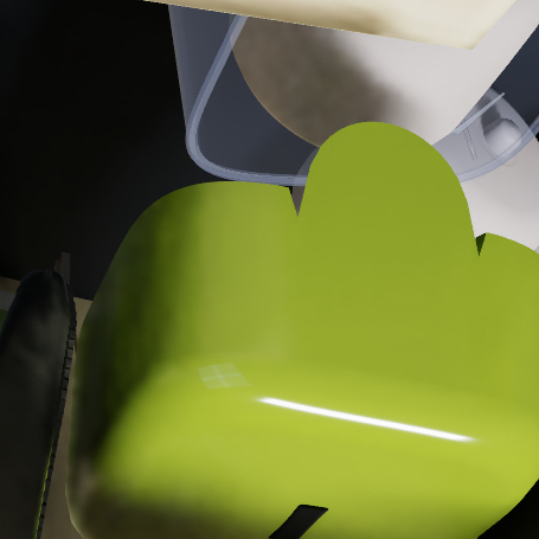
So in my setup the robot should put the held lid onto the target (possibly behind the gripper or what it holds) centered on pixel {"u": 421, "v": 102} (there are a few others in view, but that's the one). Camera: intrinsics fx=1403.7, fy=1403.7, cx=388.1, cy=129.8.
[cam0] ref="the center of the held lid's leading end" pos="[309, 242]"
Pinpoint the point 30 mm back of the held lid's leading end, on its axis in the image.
[298, 516]

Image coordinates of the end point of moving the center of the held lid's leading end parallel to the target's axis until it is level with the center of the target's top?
[280, 121]

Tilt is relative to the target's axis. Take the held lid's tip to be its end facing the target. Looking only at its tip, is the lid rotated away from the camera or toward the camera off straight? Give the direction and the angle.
Away from the camera, 4°

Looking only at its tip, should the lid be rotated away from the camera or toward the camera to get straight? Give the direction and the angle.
Toward the camera, 4°

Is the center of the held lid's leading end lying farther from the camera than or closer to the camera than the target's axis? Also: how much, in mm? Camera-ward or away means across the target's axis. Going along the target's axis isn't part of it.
closer, 3.5 mm

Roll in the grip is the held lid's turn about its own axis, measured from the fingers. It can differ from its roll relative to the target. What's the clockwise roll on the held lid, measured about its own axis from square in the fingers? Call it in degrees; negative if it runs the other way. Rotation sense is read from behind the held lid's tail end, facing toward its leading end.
0

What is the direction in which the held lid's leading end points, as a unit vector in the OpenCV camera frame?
[0.00, -0.81, 0.59]

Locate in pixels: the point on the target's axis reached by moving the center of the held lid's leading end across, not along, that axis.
[457, 219]

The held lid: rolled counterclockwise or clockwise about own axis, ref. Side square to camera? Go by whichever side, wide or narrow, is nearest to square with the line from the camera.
clockwise

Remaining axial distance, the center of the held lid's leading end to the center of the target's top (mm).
16.0 mm

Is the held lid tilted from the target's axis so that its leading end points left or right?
right

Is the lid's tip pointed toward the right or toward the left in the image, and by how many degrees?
Toward the right, 13°
